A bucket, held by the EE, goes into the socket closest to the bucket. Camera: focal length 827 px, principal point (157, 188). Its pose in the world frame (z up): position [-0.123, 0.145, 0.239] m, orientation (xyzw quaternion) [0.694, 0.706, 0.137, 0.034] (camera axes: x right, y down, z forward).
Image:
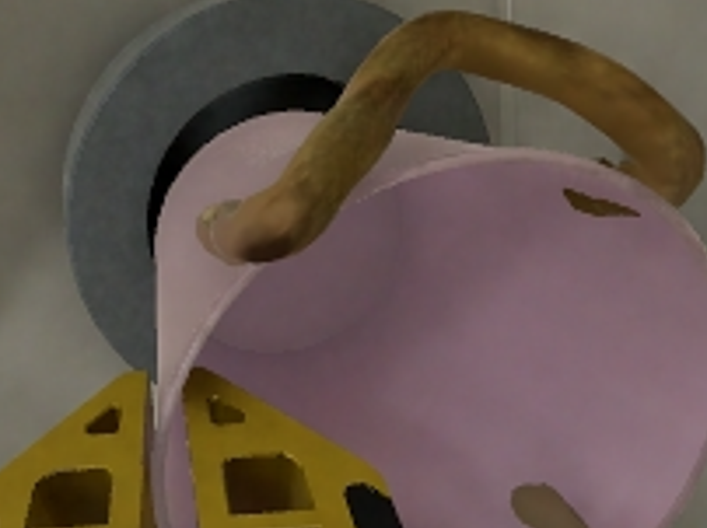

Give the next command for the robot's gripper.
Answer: Tilt the bucket's tail end 5° toward the top of the picture, pivoting on its leading end. Move the bucket 3 mm to the right and 4 mm toward the top of the picture. Then push it straight in.
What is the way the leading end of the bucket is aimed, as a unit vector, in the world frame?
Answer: [-0.08, -0.03, -1.00]
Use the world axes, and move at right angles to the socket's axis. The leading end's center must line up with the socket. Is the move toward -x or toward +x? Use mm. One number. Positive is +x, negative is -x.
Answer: -4
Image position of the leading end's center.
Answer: (283, 238)
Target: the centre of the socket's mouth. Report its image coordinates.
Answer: (288, 216)
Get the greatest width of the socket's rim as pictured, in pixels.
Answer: 286
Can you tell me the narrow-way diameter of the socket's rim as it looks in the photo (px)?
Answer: 263
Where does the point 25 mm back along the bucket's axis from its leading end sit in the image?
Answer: (316, 277)
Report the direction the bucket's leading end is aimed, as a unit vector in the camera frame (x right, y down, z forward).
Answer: [-0.17, -0.32, 0.93]
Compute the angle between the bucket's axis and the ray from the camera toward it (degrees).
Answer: 29
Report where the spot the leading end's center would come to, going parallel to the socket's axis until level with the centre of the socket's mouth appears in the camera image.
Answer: (277, 231)
